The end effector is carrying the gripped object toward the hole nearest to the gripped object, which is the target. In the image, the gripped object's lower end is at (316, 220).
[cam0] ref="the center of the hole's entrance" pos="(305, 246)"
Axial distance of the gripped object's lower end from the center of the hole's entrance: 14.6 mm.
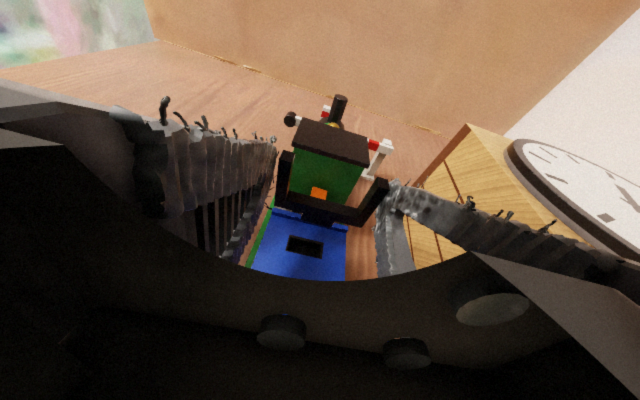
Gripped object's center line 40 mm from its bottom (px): (334, 174)
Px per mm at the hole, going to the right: 1.5
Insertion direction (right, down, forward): [-0.25, 0.64, 0.73]
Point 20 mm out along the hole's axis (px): (312, 230)
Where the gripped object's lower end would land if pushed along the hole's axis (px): (311, 232)
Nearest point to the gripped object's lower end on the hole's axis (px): (310, 235)
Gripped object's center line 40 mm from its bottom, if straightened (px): (335, 174)
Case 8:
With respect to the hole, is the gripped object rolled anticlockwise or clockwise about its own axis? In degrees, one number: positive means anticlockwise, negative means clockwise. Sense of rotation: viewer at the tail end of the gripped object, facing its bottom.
0
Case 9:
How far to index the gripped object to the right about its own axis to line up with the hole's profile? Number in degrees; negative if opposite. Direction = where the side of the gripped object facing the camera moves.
0
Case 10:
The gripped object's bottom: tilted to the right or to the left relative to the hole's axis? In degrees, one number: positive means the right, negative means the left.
+1
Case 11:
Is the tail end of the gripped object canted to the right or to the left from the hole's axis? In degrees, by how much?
Left, 1°
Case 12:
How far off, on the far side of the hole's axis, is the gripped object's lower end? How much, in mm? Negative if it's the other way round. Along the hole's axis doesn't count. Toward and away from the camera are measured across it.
+11.8
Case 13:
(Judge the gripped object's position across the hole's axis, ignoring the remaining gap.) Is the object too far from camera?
Yes
